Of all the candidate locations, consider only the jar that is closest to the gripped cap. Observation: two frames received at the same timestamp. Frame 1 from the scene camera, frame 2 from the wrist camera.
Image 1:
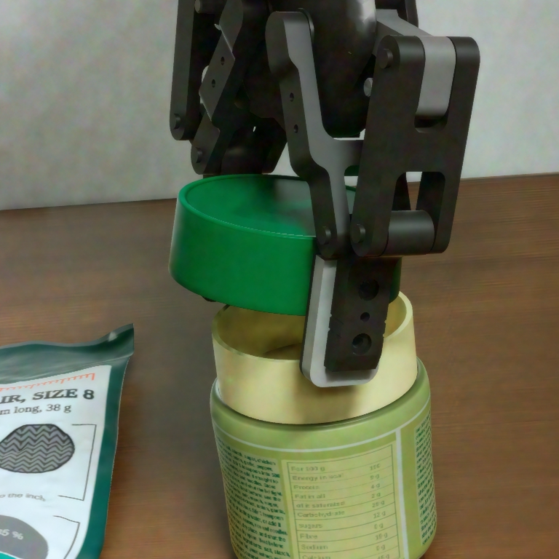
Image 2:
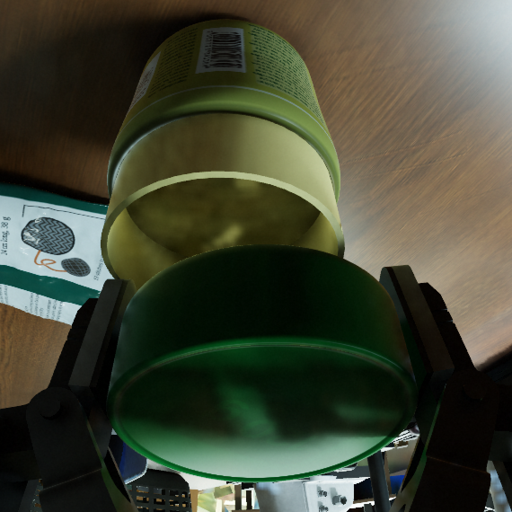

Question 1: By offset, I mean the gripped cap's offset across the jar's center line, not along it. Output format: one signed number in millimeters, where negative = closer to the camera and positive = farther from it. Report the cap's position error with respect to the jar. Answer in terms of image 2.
11.1
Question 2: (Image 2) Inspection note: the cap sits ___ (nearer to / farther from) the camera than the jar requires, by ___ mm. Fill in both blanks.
Farther from, 11.1 mm
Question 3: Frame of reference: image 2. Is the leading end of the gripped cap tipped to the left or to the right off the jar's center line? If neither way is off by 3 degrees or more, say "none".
none
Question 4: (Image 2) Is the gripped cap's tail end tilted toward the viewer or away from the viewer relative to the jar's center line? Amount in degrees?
Toward, 13.1 degrees
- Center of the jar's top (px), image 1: (311, 317)
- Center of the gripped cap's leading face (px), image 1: (283, 277)
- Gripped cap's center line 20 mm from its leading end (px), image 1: (290, 212)
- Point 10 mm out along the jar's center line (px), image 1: (308, 287)
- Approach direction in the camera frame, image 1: [0.10, 0.91, 0.40]
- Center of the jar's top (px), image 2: (222, 262)
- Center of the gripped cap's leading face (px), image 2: (260, 351)
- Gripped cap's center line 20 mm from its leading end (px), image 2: (262, 422)
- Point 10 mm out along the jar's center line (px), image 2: (221, 296)
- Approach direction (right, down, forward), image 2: [-0.02, -0.70, 0.71]
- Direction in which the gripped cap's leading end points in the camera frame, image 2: [0.00, -0.52, 0.85]
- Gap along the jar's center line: 19.5 mm
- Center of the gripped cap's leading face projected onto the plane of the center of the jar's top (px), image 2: (257, 286)
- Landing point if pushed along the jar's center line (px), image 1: (290, 337)
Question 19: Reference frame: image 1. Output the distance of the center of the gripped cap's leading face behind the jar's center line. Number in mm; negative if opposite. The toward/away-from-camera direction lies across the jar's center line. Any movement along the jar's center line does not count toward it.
-12.5
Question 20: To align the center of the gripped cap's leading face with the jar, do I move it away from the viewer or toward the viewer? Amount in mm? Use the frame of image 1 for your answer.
Away, 12.5 mm
